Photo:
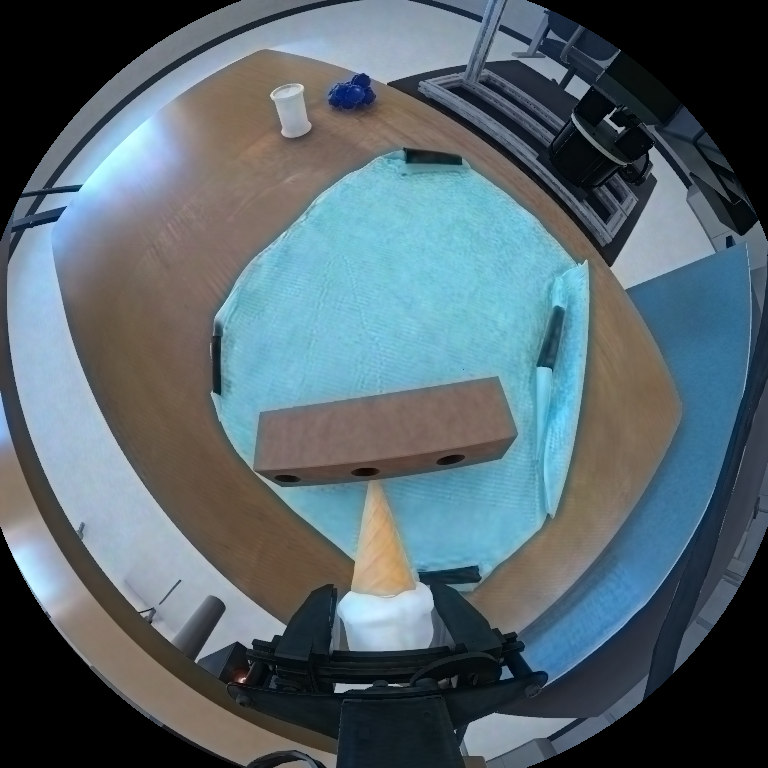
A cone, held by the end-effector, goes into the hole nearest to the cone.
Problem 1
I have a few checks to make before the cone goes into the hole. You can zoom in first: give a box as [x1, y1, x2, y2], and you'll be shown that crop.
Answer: [300, 450, 450, 600]
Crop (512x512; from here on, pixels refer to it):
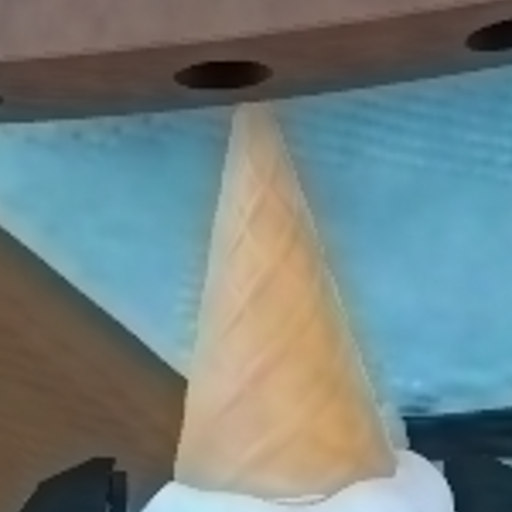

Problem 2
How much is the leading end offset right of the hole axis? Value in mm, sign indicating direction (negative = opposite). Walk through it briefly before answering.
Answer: Leading end at (252, 104), hole at (223, 76)
Gap along the axis ≈ 4.0 mm
Pushed straight in, it lands at (250, 77)
Its miss has a component of 26.8 px right
Scale that way ≈ 7.05 px/mm
Offset = 26.8 / 7.05 = 3.8 mm
Answer: 3.8

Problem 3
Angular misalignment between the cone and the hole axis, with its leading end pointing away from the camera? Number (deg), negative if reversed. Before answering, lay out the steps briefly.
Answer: If it were straight, the cone would be seen about 75° from end-on
It's seen about 77° from end-on
Its tail end leans 77 - 75 = 2° away from the camera, so its leading end points toward the camera
Answer: -2

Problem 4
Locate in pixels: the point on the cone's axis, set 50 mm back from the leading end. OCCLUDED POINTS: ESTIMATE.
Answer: (284, 455)

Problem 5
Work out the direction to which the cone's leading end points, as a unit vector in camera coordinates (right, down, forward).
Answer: [-0.09, -0.84, 0.54]

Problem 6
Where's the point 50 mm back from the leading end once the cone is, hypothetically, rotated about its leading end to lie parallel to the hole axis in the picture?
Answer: (285, 456)

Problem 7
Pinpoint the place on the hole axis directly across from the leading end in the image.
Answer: (225, 102)

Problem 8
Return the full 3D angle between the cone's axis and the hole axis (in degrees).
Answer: 2°

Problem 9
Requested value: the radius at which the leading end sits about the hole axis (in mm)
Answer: 4.2 mm
